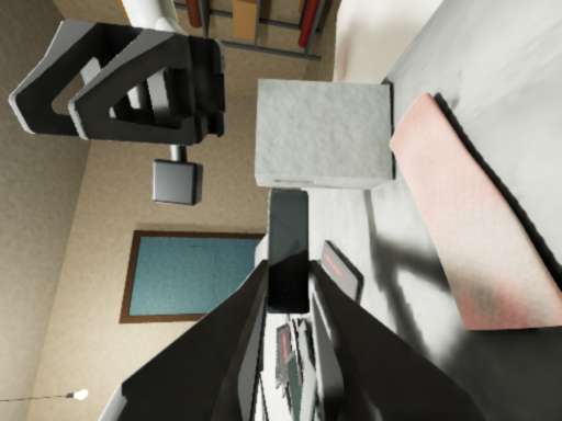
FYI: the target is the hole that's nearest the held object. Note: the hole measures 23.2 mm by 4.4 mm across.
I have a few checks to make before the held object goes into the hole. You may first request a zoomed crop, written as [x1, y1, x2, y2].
[200, 120, 410, 330]
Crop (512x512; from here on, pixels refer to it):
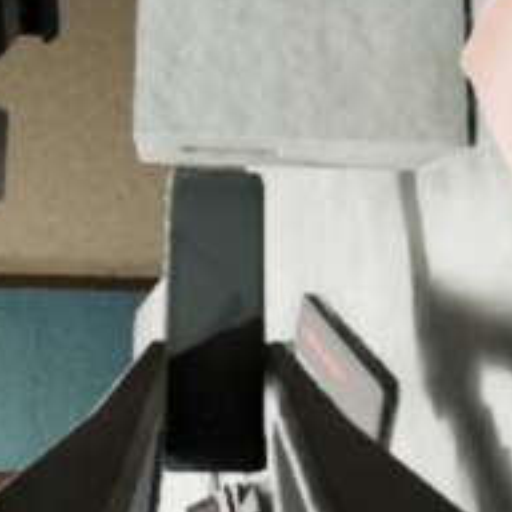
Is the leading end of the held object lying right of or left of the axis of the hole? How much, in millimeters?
3.6 mm left
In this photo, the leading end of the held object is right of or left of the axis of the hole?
Left
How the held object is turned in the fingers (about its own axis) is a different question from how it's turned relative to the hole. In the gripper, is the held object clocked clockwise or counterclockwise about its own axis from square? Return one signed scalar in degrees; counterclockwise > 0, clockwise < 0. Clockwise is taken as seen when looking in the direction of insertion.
-5.5
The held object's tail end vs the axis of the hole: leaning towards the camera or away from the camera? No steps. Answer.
Towards
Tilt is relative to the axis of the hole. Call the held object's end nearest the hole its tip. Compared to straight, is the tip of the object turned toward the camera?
No
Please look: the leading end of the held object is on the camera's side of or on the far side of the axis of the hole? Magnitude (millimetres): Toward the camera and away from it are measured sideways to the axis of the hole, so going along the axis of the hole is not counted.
Hard to tell from this view: probably between 4.0 mm to the camera's side and 7.0 mm to the far side. A closer look or another angle would help.
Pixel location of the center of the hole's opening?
(232, 150)
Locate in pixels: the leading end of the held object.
(216, 171)
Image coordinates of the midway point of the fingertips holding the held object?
(216, 363)
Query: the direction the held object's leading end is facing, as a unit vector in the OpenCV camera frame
[0.02, -0.96, 0.29]
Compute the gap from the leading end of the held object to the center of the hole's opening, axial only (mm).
4.2
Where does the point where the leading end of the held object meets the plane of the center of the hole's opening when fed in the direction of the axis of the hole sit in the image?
(216, 153)
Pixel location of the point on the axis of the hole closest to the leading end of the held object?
(231, 168)
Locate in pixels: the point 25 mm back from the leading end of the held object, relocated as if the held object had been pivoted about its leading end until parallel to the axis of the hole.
(214, 277)
